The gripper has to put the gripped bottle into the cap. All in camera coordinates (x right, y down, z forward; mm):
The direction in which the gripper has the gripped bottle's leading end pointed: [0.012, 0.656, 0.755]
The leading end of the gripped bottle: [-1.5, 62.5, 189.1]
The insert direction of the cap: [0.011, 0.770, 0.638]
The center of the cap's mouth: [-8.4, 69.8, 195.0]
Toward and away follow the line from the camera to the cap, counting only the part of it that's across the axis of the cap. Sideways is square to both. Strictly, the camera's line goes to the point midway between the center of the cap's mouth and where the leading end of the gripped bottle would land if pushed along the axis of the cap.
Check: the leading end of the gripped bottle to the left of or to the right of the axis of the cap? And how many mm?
Right, 7.0 mm
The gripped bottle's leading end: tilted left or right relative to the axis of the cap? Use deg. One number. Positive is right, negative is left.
1
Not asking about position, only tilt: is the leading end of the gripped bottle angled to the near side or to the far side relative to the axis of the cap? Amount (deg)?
Far side, 9°
